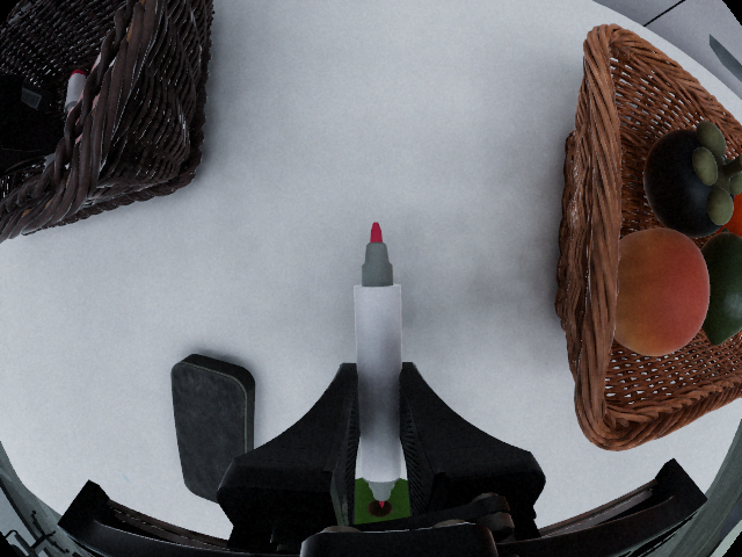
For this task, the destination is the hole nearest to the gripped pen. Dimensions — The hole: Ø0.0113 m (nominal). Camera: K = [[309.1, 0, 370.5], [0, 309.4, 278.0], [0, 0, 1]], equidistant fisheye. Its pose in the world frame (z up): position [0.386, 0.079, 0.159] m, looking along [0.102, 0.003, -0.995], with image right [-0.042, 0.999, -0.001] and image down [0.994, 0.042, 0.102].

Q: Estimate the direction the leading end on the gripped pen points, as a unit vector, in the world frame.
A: [1.00, 0.07, 0.05]

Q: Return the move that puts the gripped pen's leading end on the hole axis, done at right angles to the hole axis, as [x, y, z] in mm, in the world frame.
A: [0.0, -0.8, -4.2]

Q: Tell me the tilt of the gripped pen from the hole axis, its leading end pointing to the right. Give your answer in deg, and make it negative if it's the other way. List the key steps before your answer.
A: Leading end at x=382, y=507
50 mm back along its center line: x=380, y=417
If it were straight, that would be at x=383, y=421
The difference has a component of 2.6 px to the left
At about 2.63 px/mm, that's 2.6 / 2.63 = 1.0 mm
Its tail end leans asin(1.0 / 50) = 1° that way, so its leading end points to the right
=> 1

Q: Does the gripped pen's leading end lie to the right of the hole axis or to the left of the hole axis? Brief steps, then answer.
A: Leading end at x=382, y=507, hole at x=380, y=508
Gap along the axis ≈ 5.0 mm
Pushed straight in, it lands at x=381, y=514
Its miss has a component of 2.0 px to the right
Scale that way ≈ 2.15 px/mm
Offset = 2.0 / 2.15 = 0.9 mm
=> Right

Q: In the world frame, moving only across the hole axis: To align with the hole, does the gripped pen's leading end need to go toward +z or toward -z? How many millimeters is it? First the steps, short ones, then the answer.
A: Move to the right ≈ -0.9 mm, along [-0.05, 1.00, 0.03]
Move further from the camera ≈ 4.1 mm, along [0.00, 0.03, -1.00]
z: -0.9 × 0.03 + 4.1 × -1.0 = -4.1 mm
=> -z, 4.1 mm

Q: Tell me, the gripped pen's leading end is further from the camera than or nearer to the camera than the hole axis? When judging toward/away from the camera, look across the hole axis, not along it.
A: Nearer

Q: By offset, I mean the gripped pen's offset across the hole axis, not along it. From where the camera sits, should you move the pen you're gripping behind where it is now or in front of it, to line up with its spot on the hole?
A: Behind

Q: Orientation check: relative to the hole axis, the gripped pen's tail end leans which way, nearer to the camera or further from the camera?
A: Further

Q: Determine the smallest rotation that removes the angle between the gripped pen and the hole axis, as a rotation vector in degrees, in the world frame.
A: [0, 3, -1]

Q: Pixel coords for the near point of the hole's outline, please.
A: x=379, y=516

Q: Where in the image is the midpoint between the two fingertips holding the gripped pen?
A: x=378, y=380

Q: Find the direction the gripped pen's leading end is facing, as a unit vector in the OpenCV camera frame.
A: [0.03, 1.00, 0.05]

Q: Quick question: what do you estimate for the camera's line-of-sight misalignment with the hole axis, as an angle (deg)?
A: 42°

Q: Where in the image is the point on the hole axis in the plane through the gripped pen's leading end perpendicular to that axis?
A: x=380, y=501
